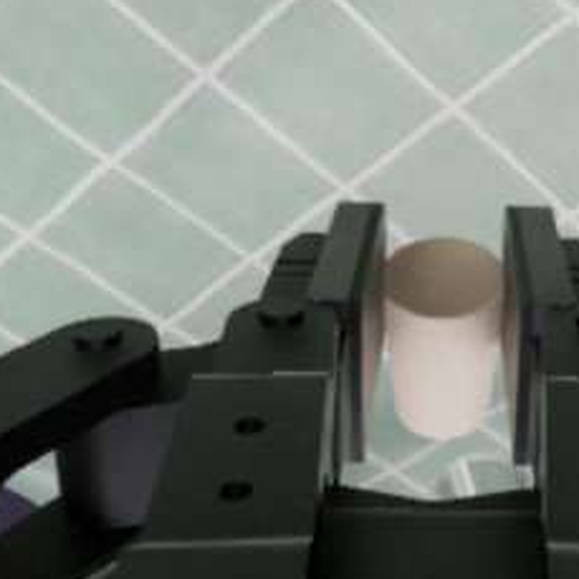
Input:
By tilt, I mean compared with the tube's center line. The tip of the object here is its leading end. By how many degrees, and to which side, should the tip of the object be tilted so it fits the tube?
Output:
12° to the right
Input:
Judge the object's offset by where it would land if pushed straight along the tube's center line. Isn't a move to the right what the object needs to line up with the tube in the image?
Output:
Yes
